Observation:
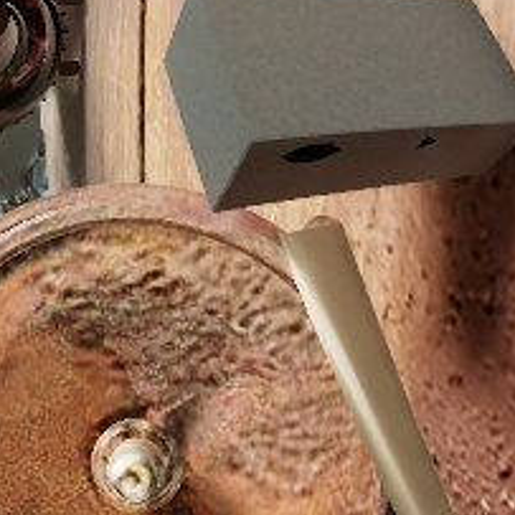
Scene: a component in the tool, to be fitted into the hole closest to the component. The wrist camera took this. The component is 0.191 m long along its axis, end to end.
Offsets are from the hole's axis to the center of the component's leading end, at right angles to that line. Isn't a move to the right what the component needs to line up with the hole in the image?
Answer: Yes
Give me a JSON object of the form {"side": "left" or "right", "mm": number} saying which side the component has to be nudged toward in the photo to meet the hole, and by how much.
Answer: {"side": "right", "mm": 5.4}
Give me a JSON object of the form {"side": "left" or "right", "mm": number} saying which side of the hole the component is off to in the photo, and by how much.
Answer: {"side": "left", "mm": 5.4}
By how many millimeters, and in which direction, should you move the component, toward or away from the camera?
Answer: 2.3 mm away from the camera
